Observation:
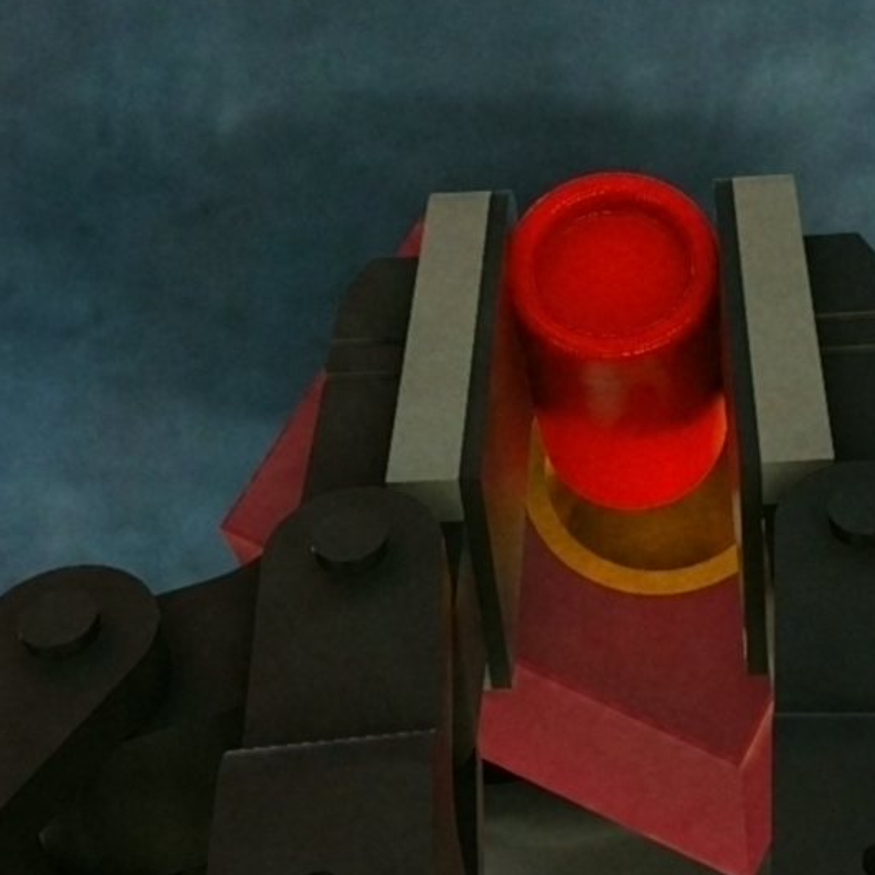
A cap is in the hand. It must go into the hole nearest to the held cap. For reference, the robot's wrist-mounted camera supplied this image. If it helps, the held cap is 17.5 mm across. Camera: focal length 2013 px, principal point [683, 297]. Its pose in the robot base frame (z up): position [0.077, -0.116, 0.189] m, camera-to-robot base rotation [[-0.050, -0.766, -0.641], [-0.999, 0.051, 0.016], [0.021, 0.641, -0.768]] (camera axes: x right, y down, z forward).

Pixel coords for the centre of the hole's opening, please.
[660, 464]
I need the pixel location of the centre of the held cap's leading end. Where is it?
[633, 425]
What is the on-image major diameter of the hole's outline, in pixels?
231
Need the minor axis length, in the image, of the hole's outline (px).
206
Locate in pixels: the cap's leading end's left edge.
[541, 438]
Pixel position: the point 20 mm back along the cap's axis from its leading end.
[620, 324]
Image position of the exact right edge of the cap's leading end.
[725, 411]
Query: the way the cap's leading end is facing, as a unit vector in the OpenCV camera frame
[0.04, 0.48, 0.88]
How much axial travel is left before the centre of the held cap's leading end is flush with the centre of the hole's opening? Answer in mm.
9.0 mm
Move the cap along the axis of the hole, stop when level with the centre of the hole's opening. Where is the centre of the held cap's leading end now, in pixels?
[640, 467]
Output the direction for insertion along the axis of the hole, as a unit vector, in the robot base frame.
[-0.95, -0.01, -0.33]
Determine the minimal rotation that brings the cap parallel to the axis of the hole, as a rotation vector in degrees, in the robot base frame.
[0, 2, 1]
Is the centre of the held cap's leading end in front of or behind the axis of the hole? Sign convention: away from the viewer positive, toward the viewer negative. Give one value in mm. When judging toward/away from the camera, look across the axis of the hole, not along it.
-0.1
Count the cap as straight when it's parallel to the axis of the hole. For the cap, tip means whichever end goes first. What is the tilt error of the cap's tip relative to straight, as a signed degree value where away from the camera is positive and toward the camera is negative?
+2°
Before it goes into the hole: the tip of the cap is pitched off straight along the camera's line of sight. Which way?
Away from the lens
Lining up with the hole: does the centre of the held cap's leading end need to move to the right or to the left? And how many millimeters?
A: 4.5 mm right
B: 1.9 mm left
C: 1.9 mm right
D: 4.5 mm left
C
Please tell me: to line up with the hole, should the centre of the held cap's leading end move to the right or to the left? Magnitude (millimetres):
1.9 mm right
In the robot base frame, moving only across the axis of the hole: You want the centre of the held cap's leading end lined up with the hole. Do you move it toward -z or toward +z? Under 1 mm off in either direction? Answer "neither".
neither
